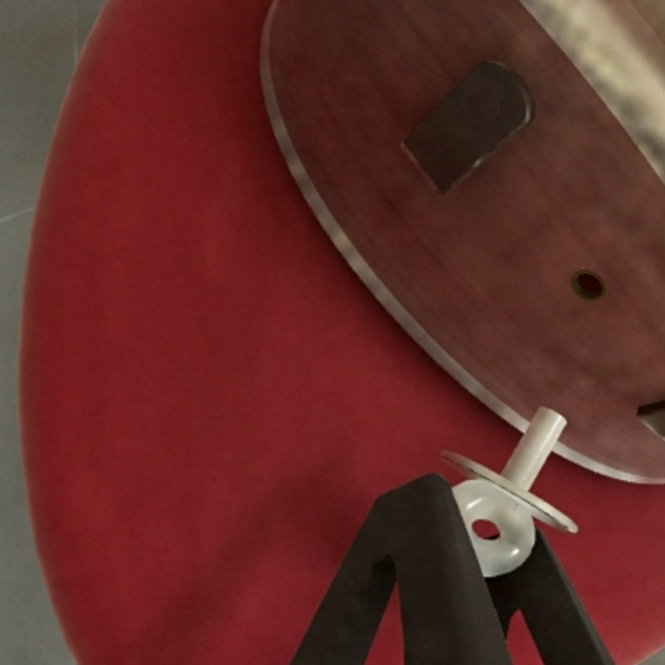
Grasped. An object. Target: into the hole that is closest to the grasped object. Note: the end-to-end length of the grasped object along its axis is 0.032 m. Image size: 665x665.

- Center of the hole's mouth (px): (587, 286)
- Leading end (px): (552, 414)
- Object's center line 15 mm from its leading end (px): (511, 488)
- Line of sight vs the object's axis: 76°
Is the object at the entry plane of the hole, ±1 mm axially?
No
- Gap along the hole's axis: 33.0 mm
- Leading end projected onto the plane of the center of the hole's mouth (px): (604, 306)
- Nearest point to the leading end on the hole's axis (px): (530, 392)
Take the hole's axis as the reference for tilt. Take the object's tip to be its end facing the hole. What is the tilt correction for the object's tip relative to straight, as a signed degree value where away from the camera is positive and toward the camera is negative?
+22°
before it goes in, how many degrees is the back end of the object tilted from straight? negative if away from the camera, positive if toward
-22°
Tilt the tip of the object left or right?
Left
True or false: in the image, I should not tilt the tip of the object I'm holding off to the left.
False
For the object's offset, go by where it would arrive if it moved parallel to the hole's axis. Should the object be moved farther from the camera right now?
No
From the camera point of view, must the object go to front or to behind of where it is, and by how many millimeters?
To front, 2.9 mm
